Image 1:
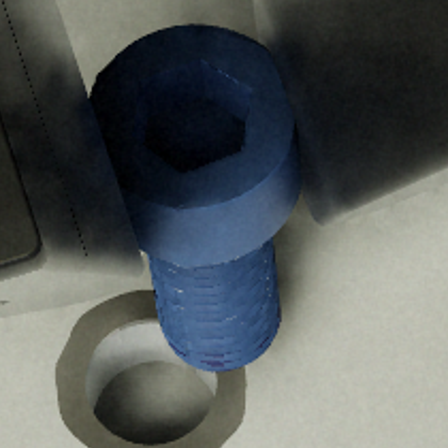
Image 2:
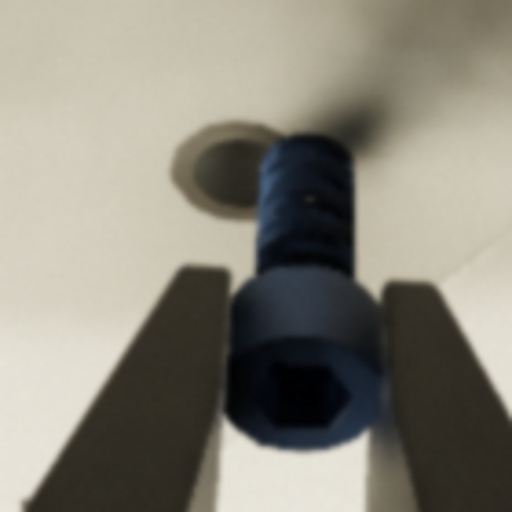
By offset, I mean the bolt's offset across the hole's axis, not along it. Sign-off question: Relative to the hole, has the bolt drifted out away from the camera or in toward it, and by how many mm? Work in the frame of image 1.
Out away from the camera, 3.8 mm

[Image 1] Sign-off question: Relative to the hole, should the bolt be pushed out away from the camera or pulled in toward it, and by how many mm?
In toward the camera, 3.8 mm

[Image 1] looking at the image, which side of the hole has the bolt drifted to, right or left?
right

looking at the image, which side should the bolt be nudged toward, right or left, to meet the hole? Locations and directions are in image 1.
left

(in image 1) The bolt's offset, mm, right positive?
5.0 mm

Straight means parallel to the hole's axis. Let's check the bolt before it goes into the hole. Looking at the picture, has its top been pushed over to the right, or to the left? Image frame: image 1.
Left

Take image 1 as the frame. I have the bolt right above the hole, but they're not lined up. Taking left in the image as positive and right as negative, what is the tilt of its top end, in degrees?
1.7°

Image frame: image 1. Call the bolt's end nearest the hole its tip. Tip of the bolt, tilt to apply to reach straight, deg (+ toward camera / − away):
-8.1°

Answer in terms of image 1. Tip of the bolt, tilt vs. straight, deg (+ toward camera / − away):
8.1°

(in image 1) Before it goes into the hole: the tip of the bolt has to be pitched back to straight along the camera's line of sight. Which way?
Away from the lens
